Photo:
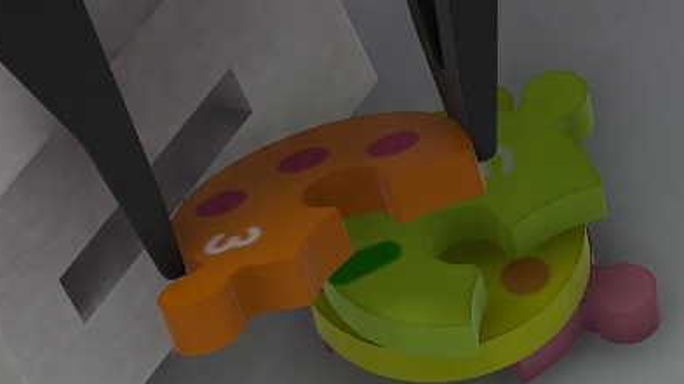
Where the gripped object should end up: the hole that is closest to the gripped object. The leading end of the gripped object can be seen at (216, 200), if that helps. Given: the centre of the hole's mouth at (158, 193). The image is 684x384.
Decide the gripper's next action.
Swing the gripped object's rear end 4° down in the image and 6° away from the camera, pivoting on its leading end. Roll it 14° counterclockwise, as seen from its rear end. Then push it straight in.

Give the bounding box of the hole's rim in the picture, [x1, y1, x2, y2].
[58, 66, 253, 324]

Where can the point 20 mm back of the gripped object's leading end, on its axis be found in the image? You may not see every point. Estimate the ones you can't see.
(305, 207)

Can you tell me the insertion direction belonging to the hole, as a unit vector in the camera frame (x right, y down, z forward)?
[-0.76, -0.12, 0.64]

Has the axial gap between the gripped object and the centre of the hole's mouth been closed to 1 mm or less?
No

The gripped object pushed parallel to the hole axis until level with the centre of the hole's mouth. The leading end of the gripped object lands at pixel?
(159, 190)
